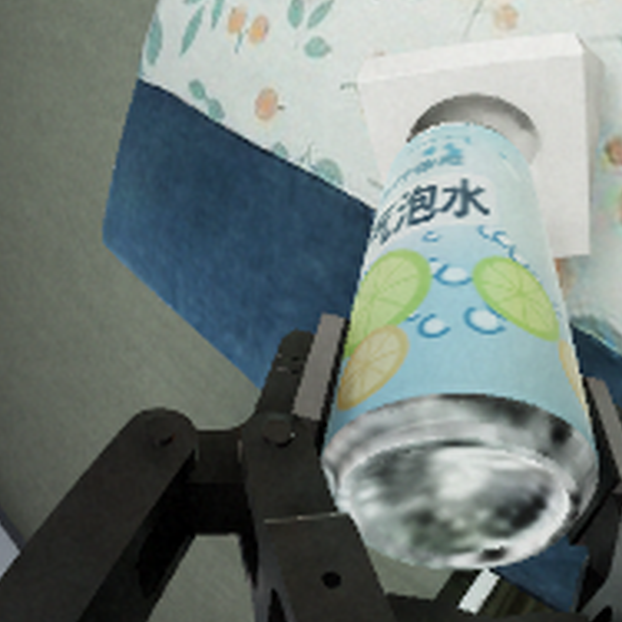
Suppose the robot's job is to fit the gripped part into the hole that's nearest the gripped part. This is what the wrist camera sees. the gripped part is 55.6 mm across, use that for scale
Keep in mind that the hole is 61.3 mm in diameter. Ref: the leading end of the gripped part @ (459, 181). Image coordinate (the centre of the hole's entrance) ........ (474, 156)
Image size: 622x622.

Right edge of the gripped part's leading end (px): (525, 183)
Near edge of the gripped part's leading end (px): (460, 119)
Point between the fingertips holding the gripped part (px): (456, 386)
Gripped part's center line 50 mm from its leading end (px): (459, 248)
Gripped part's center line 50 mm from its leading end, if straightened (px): (456, 265)
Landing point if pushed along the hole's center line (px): (461, 140)

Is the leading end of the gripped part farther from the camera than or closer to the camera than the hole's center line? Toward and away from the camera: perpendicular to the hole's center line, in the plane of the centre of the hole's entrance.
Closer

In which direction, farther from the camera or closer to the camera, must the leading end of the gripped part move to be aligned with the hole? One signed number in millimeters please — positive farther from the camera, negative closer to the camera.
8.0

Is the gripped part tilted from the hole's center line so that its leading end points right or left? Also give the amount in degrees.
Left, 0.9°

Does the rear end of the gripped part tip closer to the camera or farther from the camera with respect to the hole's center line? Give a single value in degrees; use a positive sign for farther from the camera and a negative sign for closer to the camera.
-7.8

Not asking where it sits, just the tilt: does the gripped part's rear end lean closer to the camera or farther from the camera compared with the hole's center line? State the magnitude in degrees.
Closer, 7.8°
